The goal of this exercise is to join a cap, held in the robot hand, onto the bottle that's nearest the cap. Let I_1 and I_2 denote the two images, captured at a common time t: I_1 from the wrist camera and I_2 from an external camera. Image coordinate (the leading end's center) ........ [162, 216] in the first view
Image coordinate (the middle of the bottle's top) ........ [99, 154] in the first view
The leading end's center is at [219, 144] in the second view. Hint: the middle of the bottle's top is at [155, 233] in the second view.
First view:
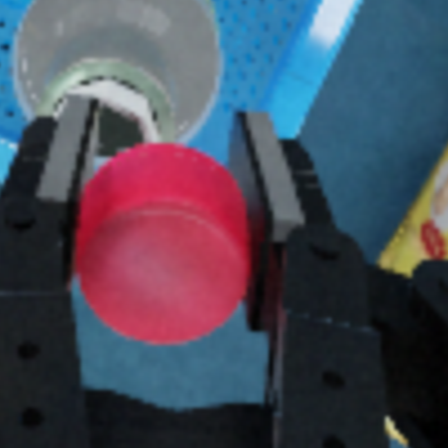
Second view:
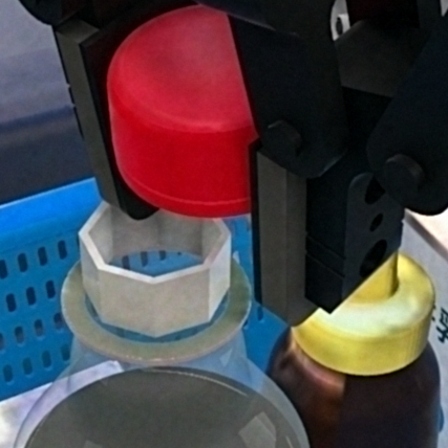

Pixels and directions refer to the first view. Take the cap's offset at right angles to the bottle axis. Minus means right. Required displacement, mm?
13.6 mm
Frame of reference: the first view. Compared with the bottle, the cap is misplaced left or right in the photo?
Right
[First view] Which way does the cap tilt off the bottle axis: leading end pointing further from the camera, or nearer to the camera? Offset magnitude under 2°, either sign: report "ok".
Nearer
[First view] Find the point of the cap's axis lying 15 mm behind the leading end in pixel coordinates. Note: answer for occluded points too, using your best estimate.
[162, 273]
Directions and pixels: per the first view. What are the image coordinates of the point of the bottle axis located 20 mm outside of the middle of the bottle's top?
[91, 199]
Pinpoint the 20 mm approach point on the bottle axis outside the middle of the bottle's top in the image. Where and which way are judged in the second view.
[152, 135]
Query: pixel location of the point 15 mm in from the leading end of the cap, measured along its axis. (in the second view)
[210, 66]
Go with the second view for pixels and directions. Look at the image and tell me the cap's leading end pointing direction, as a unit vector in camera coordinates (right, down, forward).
[0.01, 0.64, 0.77]
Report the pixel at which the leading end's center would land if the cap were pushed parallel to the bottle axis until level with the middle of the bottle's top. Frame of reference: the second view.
[217, 268]
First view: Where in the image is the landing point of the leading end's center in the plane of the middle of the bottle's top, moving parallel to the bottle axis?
[163, 158]
